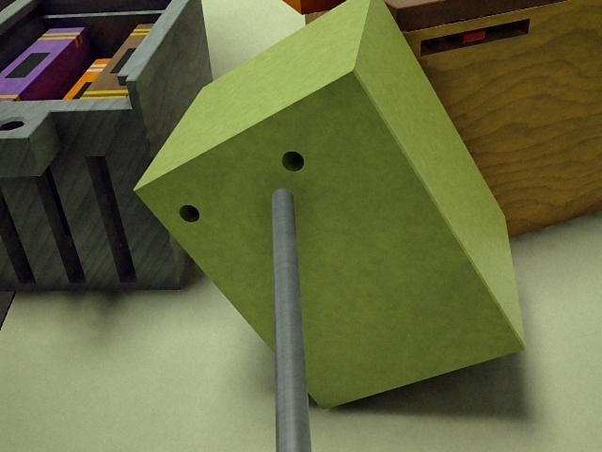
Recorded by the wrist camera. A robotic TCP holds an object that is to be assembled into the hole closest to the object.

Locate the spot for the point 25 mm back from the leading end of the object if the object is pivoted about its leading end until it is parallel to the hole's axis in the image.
(256, 270)
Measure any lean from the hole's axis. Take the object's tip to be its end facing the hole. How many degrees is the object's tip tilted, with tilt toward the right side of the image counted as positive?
-10°
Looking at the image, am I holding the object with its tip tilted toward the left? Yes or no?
Yes
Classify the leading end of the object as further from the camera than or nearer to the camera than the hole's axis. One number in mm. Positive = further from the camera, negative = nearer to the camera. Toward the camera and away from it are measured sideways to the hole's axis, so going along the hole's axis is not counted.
+0.4
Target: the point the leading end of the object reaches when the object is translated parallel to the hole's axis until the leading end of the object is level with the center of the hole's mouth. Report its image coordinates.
(292, 163)
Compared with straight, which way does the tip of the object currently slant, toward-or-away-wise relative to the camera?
Away from the camera
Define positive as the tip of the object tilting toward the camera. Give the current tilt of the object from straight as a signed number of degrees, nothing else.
-7
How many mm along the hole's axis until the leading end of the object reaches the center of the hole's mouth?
12.6 mm
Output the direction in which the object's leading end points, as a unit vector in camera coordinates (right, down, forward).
[-0.05, -0.53, 0.85]
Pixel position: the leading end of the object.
(282, 193)
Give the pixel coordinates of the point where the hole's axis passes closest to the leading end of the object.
(282, 192)
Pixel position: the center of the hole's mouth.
(292, 161)
